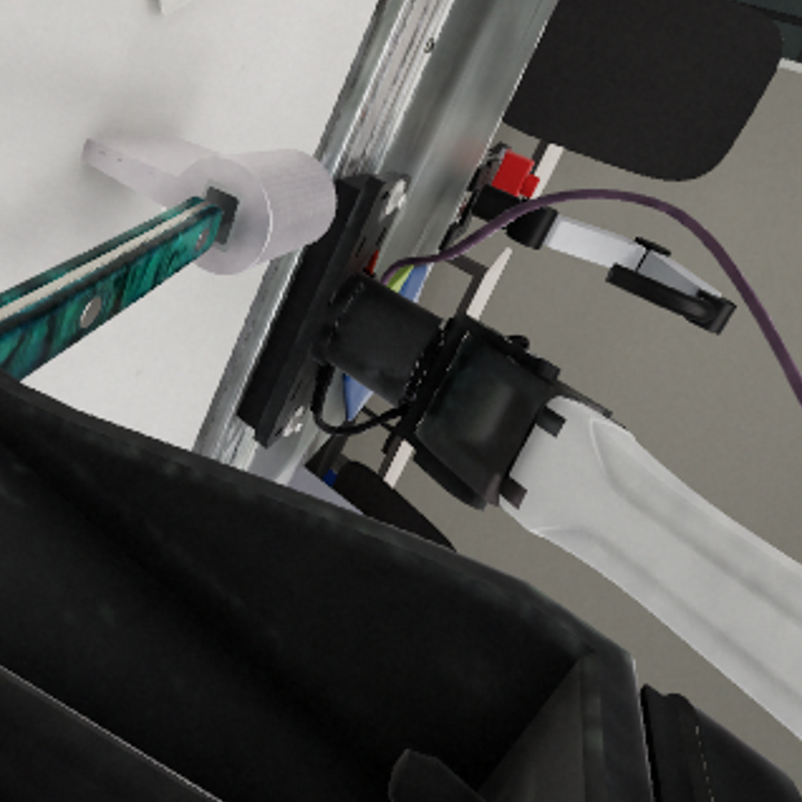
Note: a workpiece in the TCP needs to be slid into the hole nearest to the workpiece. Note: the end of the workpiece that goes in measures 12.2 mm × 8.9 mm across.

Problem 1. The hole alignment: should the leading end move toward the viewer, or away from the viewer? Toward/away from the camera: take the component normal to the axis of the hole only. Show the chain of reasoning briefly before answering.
Leading end at (207, 219), hole at (216, 215)
Gap along the axis ≈ 2.6 mm
Pushed straight in, it lands at (212, 217)
Its miss has a component of 4.9 px away from the viewer
Scale that way ≈ 3.31 px/mm
Offset = 4.9 / 3.31 = 1.5 mm
Answer: Toward
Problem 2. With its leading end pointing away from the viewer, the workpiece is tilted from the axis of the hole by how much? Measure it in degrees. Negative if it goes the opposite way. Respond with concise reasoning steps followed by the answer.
If it were straight, the workpiece would be seen about 33° from end-on
It's seen about 29° from end-on
Its rear end leans 33 - 29 = 4° toward the viewer, so its leading end points away from the viewer
Answer: 4
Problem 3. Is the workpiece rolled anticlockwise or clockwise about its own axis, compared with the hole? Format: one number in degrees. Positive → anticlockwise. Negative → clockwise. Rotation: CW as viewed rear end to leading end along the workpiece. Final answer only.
-3
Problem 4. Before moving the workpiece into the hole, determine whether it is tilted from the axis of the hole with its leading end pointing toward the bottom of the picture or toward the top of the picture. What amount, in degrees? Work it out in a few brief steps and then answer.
Leading end at (207, 219)
50 mm back along its center line: (94, 284)
If it were straight, that would be at (69, 253)
The difference has a component of 35.5 px toward the bottom of the picture
At about 5.43 px/mm, that's 35.5 / 5.43 = 6.5 mm
Its rear end leans asin(6.5 / 50) = 7° that way, so its leading end points toward the top of the picture
Answer: Up, 7 deg
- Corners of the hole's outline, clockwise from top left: (208, 184), (240, 199), (225, 246), (194, 230)
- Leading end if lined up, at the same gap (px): (211, 216)
